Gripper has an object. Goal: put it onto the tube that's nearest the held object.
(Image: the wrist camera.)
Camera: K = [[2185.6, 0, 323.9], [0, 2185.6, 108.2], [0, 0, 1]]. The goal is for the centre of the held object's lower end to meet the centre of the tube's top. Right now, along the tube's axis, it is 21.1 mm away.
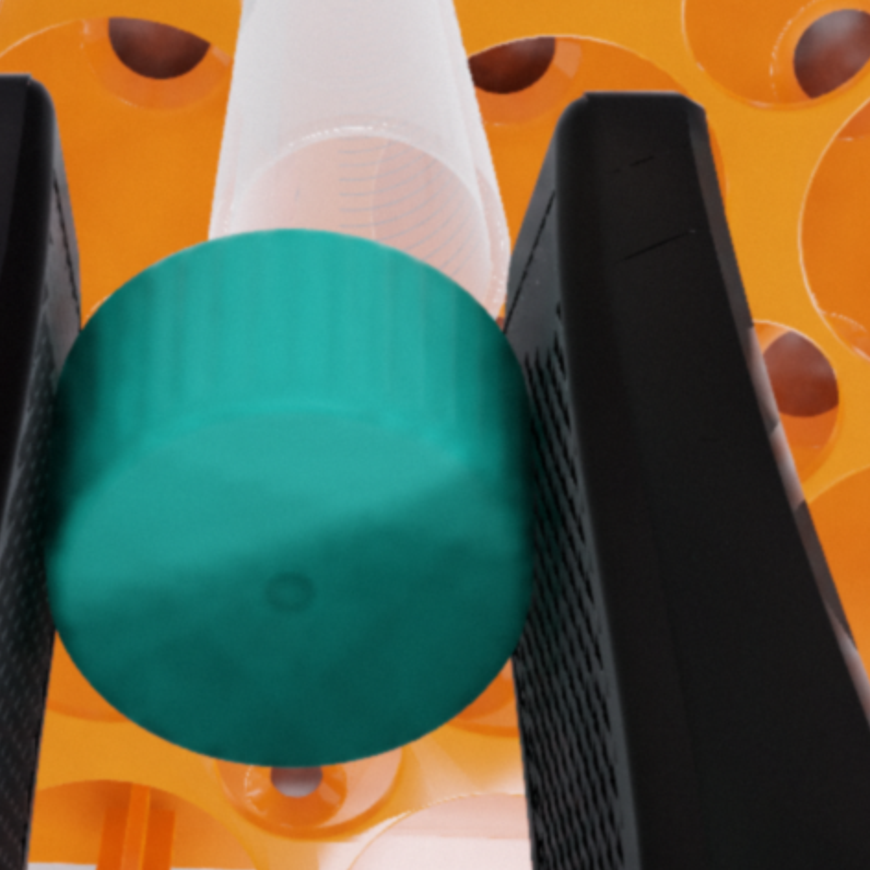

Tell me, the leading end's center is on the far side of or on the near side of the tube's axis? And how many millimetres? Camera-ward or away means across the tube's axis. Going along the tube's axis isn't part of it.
0.4 mm to the near side
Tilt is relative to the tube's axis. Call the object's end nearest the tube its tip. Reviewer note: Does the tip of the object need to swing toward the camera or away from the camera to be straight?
The tip needs to swing 10.8° away from the camera.
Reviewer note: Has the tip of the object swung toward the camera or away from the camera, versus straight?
The tip has swung 10.8° toward the camera.
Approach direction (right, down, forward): [0.00, -0.31, 0.95]
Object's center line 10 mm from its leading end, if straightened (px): (289, 537)
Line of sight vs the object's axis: 36.9°
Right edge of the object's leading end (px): (530, 425)
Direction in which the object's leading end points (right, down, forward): [0.00, -0.48, 0.88]
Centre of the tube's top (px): (358, 260)
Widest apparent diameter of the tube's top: 304 px
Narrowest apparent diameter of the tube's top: 280 px
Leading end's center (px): (292, 427)
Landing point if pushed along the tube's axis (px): (297, 253)
